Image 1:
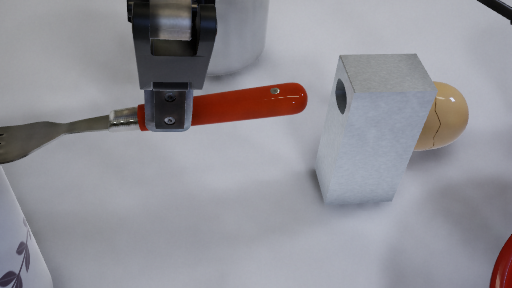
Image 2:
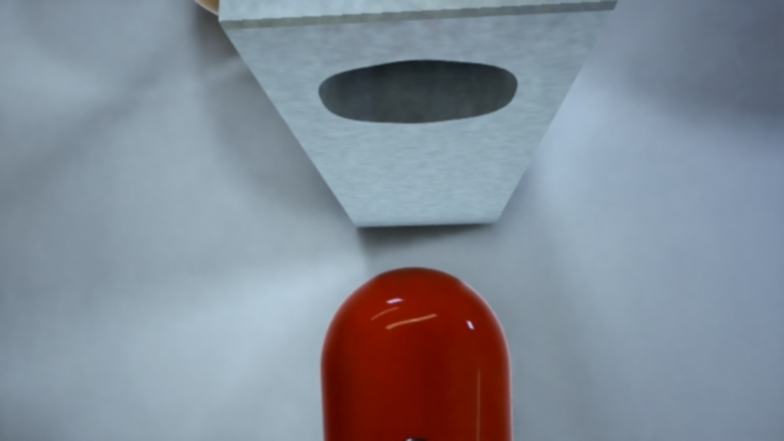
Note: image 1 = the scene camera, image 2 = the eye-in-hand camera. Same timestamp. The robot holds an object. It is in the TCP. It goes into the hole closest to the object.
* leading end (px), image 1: (307, 96)
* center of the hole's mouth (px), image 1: (340, 96)
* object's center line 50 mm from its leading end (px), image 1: (210, 109)
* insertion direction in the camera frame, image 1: [0.99, -0.04, 0.13]
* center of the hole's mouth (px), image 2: (417, 96)
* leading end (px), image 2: (411, 267)
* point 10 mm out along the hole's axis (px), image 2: (420, 191)
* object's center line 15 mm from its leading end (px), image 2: (417, 425)
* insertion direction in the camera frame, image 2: [-0.02, -0.98, 0.20]
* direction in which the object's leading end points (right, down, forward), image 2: [-0.04, -1.00, 0.07]
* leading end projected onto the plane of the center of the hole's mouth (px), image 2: (406, 97)
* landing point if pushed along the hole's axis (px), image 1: (340, 95)

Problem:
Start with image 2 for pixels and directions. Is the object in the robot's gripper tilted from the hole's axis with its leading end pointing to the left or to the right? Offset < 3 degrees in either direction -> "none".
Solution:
none

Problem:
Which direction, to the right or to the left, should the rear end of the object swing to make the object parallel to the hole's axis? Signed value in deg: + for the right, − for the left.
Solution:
-1

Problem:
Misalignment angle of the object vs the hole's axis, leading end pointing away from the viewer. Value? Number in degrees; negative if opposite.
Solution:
-7

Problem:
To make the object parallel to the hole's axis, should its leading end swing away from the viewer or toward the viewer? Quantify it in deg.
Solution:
away, 7 degrees

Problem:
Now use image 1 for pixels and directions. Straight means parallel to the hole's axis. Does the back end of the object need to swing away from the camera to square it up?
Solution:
No

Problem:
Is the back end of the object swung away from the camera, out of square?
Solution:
Yes
